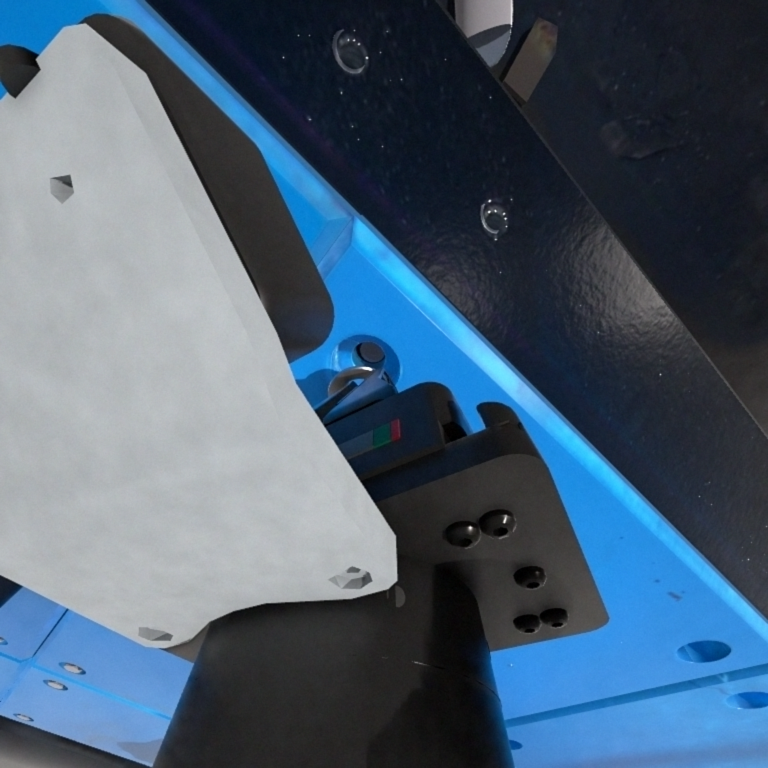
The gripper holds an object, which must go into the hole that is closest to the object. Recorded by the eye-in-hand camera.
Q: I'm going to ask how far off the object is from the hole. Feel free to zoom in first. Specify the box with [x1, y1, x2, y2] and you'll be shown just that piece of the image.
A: [260, 270, 420, 430]
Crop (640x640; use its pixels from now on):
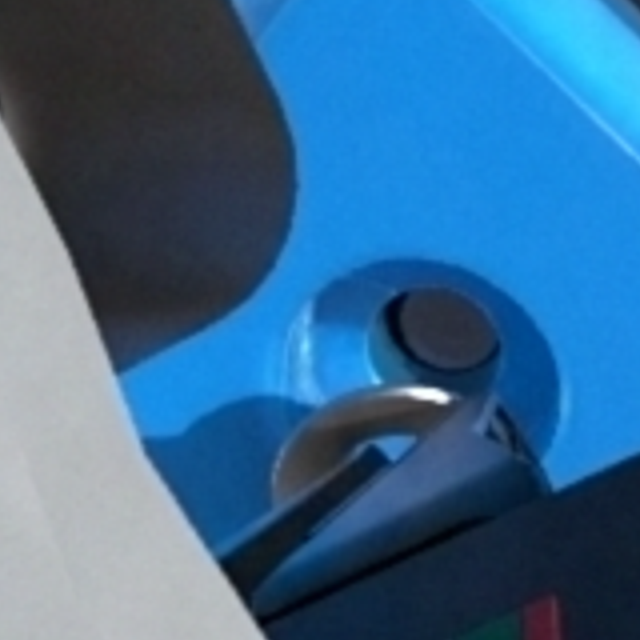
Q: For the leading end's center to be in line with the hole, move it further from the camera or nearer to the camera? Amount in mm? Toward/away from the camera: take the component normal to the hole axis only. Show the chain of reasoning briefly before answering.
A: Leading end at [392, 483], hole at [417, 394]
Gap along the axis ≈ 21.8 mm
Pushed straight in, it lands at [419, 407]
Its miss has a component of 11.8 px further from the camera
Scale that way ≈ 6.26 px/mm
Offset = 11.8 / 6.26 = 1.9 mm
Answer: 1.9 mm nearer
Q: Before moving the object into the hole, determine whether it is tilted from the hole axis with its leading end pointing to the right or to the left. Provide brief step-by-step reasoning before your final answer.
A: Leading end at [392, 483]
10 mm back along its center line: [401, 530]
If it were straight, that would be at [377, 523]
The difference has a component of 24.4 px to the right
At about 8.35 px/mm, that's 24.4 / 8.35 = 2.9 mm
Its back end leans asin(2.9 / 10) = 17° that way, so its leading end points to the left
Answer: Left
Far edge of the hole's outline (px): [376, 507]
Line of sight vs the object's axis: 36 deg
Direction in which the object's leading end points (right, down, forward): [-0.17, -0.55, 0.81]
